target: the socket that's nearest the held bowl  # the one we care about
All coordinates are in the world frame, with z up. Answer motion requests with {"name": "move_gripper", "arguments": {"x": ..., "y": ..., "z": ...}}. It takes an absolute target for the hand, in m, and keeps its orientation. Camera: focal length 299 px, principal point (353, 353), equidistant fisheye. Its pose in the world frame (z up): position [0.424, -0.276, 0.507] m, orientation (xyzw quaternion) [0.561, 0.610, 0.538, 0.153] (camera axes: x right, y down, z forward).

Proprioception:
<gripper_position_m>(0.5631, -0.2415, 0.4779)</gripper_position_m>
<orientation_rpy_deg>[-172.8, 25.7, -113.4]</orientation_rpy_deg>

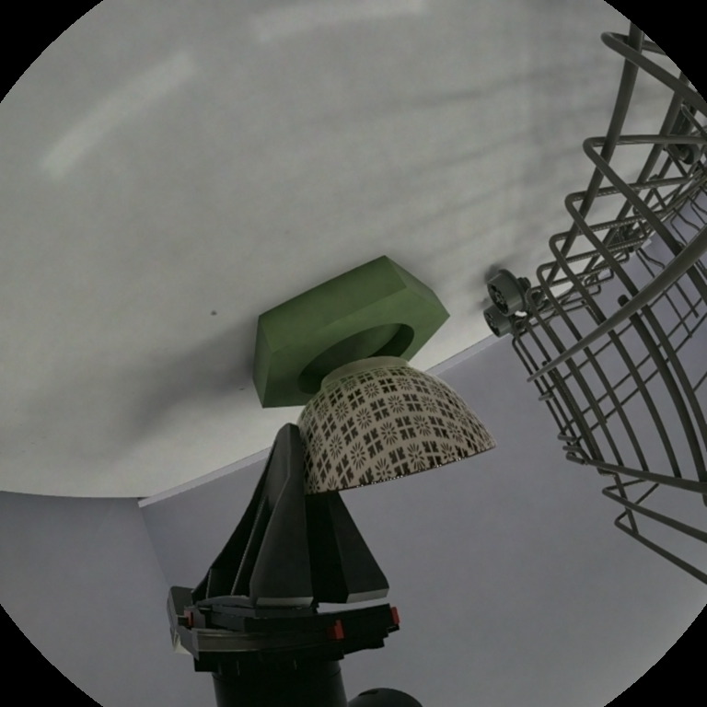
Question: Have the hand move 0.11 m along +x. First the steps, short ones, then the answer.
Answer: Now at (0.5631, -0.2415, 0.4779)
Move by (0.1100, 0.0000, 0.0000)
x: 0.5631 + 0.1100 = 0.6731
y: -0.2415 + 0.0000 = -0.2415
z: 0.4779 + 0.0000 = 0.4779
=> {"name": "move_gripper", "arguments": {"x": 0.6731, "y": -0.2415, "z": 0.4779}}
